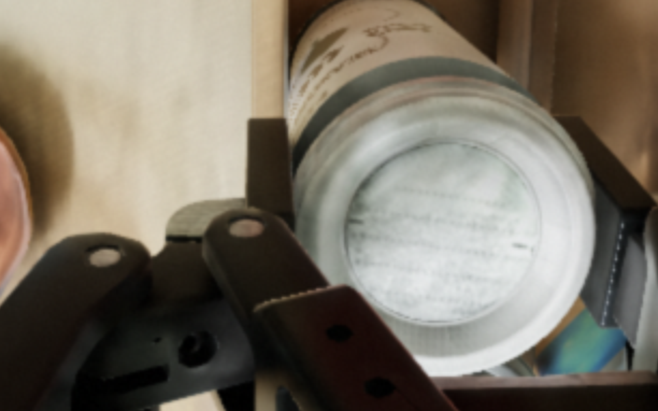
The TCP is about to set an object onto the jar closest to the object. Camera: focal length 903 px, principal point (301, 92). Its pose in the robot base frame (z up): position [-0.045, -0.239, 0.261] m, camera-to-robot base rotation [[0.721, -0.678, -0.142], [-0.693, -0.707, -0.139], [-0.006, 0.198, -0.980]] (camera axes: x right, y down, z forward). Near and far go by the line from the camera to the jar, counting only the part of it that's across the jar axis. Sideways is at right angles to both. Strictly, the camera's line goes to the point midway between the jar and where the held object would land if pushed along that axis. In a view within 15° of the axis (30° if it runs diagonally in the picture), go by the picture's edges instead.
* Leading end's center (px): (439, 227)
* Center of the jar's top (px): (428, 201)
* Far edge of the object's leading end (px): (492, 354)
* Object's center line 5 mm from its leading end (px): (445, 240)
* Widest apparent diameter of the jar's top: 293 px
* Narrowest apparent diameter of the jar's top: 275 px
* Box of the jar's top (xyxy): [283, 57, 575, 336]
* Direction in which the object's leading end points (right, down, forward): [-0.03, -0.26, 0.96]
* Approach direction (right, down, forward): [0.01, -0.20, 0.98]
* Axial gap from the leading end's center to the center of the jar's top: 7 mm
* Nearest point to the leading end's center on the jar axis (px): (434, 215)
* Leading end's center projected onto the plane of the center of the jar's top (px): (433, 213)

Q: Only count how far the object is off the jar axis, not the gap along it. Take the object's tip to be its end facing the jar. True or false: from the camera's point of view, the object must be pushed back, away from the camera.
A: False

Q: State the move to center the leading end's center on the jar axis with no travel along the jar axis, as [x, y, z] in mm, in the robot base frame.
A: [0.8, 2.0, 0.0]

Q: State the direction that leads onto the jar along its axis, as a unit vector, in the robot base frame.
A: [0.00, 0.00, -1.00]

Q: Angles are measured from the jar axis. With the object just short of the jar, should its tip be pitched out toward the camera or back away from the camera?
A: Back away from the camera

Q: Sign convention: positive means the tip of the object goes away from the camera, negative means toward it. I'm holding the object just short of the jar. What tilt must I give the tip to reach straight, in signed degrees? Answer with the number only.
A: 4

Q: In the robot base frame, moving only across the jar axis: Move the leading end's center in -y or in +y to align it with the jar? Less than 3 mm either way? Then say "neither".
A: neither

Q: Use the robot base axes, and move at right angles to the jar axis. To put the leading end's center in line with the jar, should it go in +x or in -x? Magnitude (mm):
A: +x, 1 mm

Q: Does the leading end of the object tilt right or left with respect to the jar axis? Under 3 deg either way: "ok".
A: ok
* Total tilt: 4 deg
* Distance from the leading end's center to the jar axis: 2 mm
